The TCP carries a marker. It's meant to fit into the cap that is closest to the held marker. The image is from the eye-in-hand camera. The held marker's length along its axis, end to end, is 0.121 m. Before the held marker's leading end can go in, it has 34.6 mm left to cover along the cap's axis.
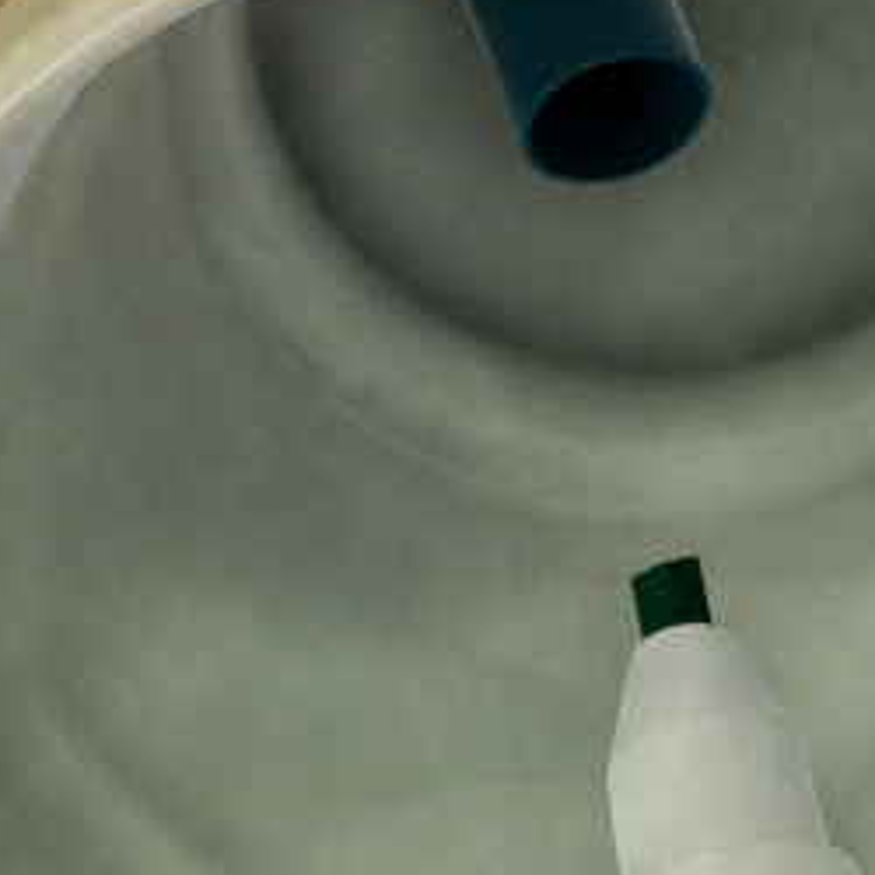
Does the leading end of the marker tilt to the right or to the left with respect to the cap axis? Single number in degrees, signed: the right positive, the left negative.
7
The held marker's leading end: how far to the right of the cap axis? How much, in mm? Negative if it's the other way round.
-7
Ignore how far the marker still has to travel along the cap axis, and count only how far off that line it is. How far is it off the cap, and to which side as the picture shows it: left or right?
7 mm to the left
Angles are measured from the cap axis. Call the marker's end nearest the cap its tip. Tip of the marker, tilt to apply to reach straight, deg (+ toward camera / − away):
4°
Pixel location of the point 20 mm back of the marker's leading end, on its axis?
(726, 831)
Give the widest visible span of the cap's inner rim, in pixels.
180 px
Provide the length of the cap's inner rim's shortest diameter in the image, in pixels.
110 px
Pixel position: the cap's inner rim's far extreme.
(634, 170)
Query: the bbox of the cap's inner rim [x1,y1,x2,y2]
[529, 57, 702, 178]
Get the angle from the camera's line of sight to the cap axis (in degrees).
52°
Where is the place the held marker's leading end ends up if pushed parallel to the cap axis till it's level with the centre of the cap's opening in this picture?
(524, 153)
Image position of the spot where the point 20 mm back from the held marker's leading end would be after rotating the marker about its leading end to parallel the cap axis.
(766, 828)
